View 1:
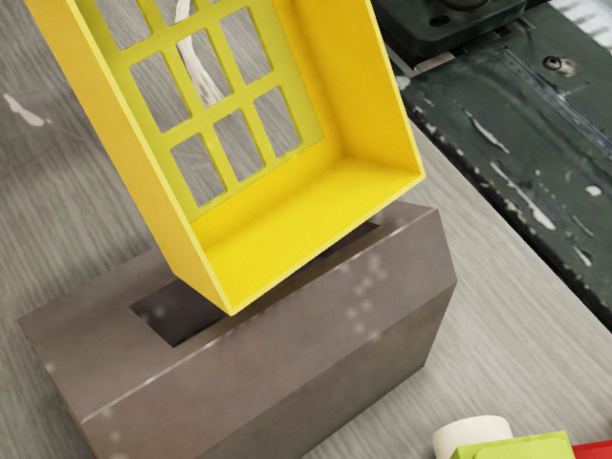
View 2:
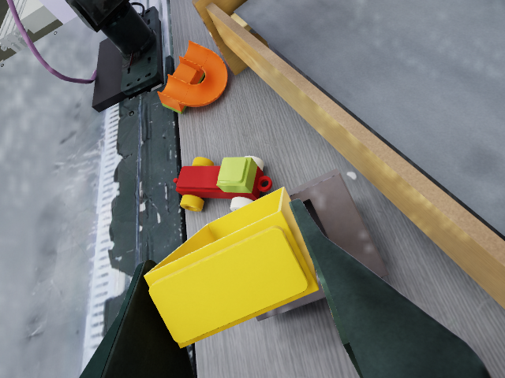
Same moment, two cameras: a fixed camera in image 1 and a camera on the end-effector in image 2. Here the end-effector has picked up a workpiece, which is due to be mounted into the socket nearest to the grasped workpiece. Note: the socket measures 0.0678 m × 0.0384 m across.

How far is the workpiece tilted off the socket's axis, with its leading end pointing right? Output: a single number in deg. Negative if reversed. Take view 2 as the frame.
-1
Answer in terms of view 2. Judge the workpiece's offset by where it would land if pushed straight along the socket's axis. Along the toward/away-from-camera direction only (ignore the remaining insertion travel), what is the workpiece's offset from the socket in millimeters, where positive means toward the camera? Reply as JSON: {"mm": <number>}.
{"mm": 6.9}
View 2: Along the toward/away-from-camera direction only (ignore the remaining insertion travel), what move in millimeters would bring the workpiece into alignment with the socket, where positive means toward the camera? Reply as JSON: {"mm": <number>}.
{"mm": -6.9}
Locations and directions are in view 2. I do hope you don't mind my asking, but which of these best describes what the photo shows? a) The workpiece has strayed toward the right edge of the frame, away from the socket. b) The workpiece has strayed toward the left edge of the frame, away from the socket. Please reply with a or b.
b
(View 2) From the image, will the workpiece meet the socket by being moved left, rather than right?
No
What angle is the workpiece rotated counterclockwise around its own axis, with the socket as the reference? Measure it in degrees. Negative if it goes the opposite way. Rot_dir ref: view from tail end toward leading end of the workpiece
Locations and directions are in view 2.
0
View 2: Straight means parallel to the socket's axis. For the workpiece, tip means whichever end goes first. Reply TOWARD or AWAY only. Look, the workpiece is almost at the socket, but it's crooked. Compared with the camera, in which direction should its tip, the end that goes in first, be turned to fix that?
TOWARD
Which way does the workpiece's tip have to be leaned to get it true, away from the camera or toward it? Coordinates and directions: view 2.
Toward
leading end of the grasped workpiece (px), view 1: (298, 226)
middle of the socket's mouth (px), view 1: (252, 266)
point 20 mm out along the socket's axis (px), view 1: (228, 204)
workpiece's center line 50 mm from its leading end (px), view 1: (221, 48)
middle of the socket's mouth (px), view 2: (279, 239)
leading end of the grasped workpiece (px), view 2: (254, 227)
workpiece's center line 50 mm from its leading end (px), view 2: (244, 247)
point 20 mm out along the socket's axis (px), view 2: (277, 250)
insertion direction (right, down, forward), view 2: [0.17, -0.20, 0.97]
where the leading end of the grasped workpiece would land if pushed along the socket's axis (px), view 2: (257, 222)
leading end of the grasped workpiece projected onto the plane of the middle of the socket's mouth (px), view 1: (312, 265)
